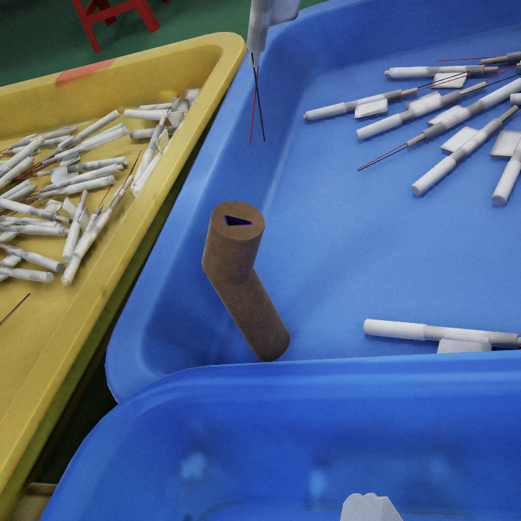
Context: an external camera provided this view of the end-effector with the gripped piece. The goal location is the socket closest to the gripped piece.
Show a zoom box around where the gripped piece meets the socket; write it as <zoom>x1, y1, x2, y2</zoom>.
<zoom>130, 30, 390, 290</zoom>
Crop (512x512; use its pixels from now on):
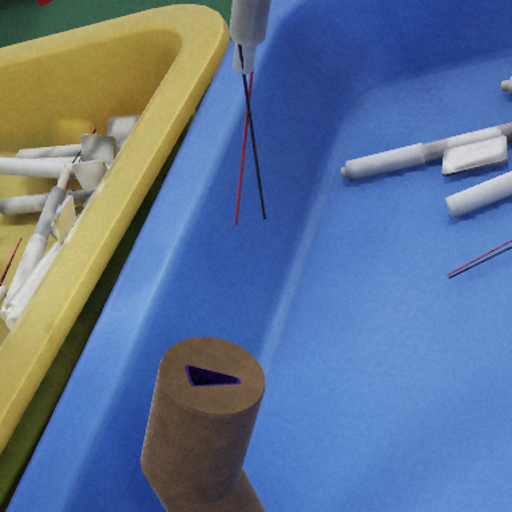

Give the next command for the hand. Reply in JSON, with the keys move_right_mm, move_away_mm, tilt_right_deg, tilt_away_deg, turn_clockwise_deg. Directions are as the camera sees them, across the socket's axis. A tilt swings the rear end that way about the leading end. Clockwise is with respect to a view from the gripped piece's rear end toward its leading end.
{"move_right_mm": 0.0, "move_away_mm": -3.0, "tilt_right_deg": 3, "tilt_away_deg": 12, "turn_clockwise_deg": 0}

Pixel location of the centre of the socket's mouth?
(212, 374)

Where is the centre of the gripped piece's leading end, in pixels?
(250, 222)

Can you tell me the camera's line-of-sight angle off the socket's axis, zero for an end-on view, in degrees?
45°

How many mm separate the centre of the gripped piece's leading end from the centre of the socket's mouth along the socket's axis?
26.7 mm

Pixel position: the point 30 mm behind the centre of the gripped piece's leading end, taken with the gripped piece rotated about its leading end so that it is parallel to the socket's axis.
(298, 24)

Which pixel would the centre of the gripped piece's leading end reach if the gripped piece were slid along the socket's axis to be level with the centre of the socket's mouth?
(216, 360)
